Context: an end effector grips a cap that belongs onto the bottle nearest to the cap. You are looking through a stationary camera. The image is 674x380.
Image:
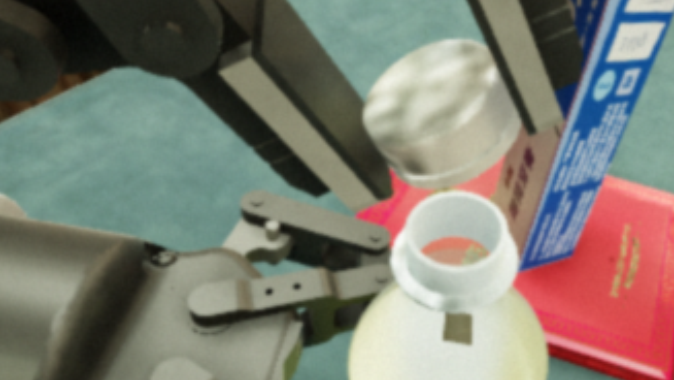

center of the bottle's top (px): [457, 228]
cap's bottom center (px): [455, 132]
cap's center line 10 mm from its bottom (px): [432, 95]
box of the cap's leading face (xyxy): [390, 80, 523, 190]
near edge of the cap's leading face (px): [452, 187]
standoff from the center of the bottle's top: 35 mm
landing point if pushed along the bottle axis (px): [448, 243]
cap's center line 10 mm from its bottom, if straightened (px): [457, 91]
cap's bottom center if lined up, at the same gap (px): [465, 117]
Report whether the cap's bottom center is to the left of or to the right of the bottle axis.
left
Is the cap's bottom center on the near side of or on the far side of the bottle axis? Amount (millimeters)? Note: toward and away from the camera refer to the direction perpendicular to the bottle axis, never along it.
5 mm to the near side
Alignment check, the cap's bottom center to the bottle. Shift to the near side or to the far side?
far side
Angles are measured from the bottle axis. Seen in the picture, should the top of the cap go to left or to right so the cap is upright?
right
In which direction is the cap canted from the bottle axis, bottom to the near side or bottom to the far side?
far side
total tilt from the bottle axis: 27°
